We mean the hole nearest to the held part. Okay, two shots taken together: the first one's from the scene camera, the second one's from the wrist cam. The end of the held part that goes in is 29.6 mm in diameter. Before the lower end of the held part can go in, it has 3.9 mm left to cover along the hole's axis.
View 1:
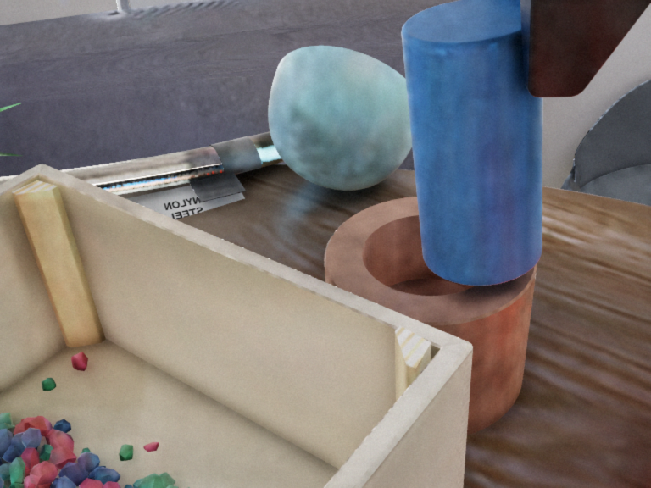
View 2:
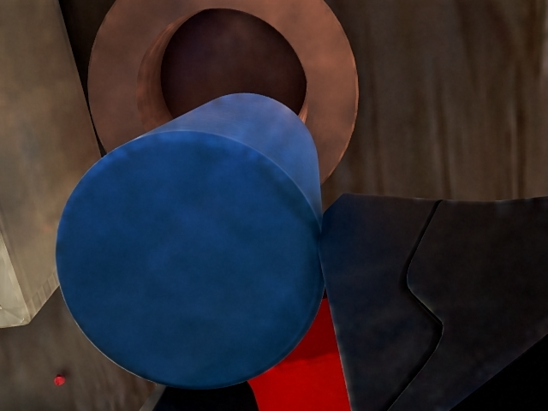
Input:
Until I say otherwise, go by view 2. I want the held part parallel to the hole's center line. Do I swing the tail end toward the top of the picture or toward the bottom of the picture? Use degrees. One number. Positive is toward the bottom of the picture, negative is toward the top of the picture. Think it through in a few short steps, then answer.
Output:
Leading end at (245, 166)
50 mm back along its center line: (202, 239)
If it were straight, that would be at (212, 279)
The difference has a component of 39.3 px toward the top of the picture
At about 7.33 px/mm, that's 39.3 / 7.33 = 5.4 mm
Its tail end leans asin(5.4 / 50) = 6° that way, so its leading end points toward the bottom of the picture
So: 6

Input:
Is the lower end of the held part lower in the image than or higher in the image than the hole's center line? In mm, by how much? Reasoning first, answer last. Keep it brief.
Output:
Leading end at (245, 166), hole at (221, 98)
Gap along the axis ≈ 3.9 mm
Pushed straight in, it lands at (247, 161)
Its miss has a component of 61.9 px toward the bottom of the picture
Scale that way ≈ 4.77 px/mm
Offset = 61.9 / 4.77 = 13.0 mm
So: Lower, 13.0 mm

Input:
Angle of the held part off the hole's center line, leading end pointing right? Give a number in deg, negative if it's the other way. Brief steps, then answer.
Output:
Leading end at (245, 166)
50 mm back along its center line: (202, 239)
If it were straight, that would be at (212, 279)
The difference has a component of 9.0 px left
At about 8.03 px/mm, that's 9.0 / 8.03 = 1.1 mm
Its tail end leans asin(1.1 / 50) = 1° that way, so its leading end points right
So: 1
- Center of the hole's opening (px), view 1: (428, 252)
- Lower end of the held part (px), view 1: (481, 252)
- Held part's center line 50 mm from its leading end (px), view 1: (471, 63)
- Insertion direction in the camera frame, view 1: [0.06, 0.80, 0.59]
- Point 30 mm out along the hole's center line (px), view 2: (198, 133)
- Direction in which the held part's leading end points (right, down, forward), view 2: [0.06, -0.24, 0.97]
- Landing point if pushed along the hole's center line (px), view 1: (480, 264)

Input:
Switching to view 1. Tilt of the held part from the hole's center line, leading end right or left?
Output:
Right

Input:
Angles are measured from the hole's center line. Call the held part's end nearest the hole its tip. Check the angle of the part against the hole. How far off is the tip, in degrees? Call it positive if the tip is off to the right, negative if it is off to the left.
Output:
+6°

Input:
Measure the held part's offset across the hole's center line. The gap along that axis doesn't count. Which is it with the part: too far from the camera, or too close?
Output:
Too close to the camera, 3.8 mm.

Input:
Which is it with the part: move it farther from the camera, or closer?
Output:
Move it farther from the camera, 3.8 mm.
